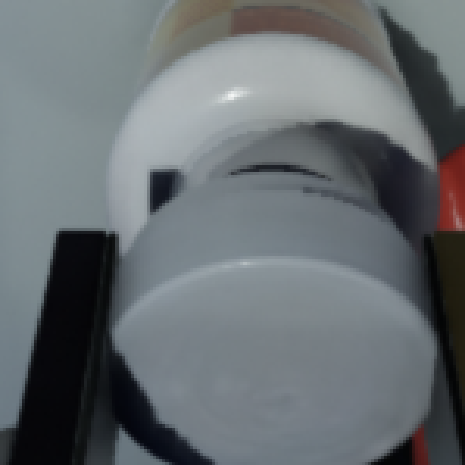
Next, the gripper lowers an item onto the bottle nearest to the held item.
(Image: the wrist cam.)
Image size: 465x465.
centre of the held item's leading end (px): [268, 277]
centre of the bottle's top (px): [274, 267]
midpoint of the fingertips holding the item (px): [270, 278]
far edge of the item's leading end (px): [270, 370]
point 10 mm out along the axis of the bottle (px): [275, 305]
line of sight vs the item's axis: 48°
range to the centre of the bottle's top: 16.0 cm
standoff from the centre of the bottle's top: 0.016 m
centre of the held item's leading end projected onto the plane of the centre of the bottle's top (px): [267, 218]

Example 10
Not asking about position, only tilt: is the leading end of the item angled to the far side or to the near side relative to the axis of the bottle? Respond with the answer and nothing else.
near side

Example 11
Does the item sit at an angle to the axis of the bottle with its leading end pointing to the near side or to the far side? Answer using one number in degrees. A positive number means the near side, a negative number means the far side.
19

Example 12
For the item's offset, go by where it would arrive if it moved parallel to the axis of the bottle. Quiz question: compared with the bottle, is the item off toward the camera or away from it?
Toward it

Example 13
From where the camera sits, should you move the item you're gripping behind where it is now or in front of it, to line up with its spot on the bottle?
Behind
